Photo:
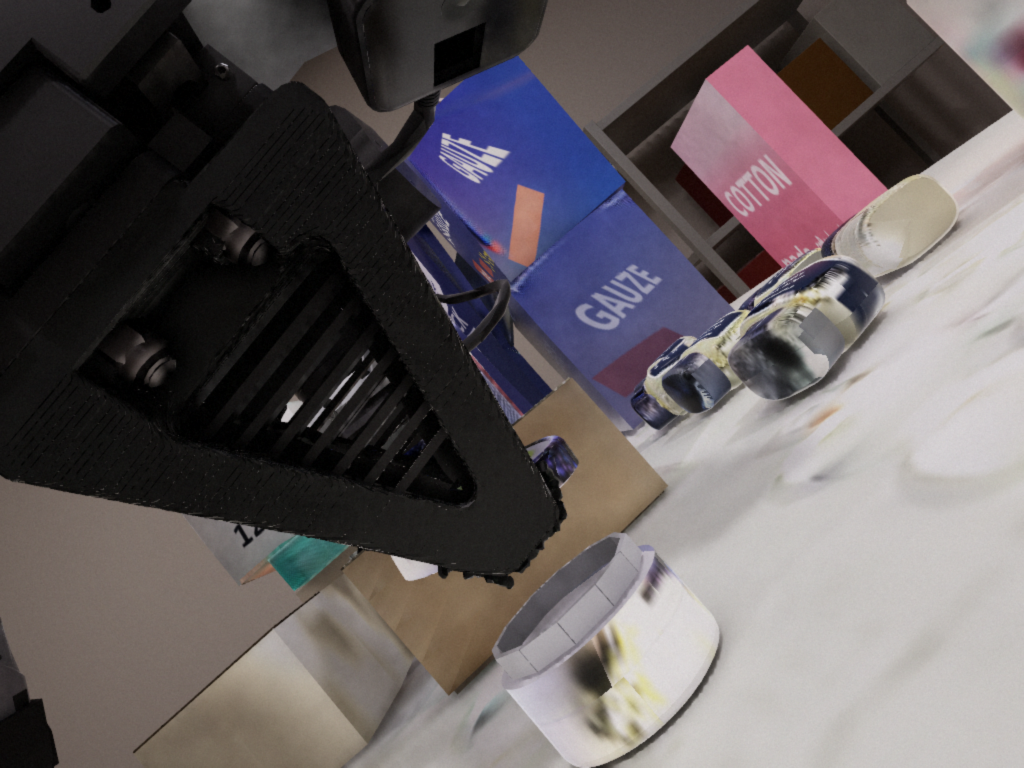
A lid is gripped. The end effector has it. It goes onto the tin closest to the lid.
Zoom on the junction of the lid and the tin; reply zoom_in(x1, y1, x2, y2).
zoom_in(330, 368, 730, 768)
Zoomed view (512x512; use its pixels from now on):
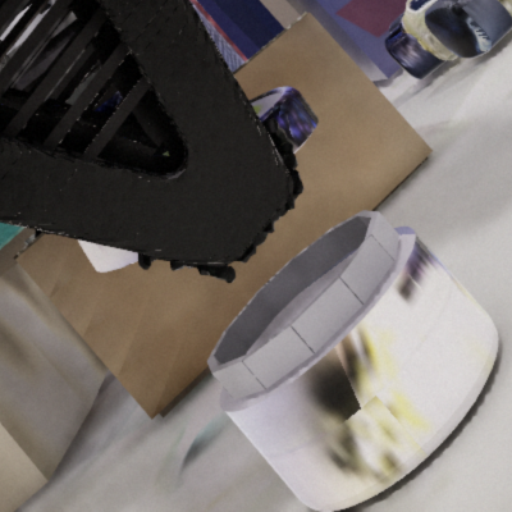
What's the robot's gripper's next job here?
Tilt the lid's upper end 7.2° left and 6.3° to the far side, pivoting on its bottom. Then push it straight on.
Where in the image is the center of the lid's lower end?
[207, 191]
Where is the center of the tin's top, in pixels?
[291, 286]
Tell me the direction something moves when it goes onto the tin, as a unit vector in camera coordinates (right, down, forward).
[0.66, 0.75, -0.07]
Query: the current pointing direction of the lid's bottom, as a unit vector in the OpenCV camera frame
[0.55, 0.83, 0.02]
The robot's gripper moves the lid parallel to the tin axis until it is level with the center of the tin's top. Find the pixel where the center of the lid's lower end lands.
[290, 286]
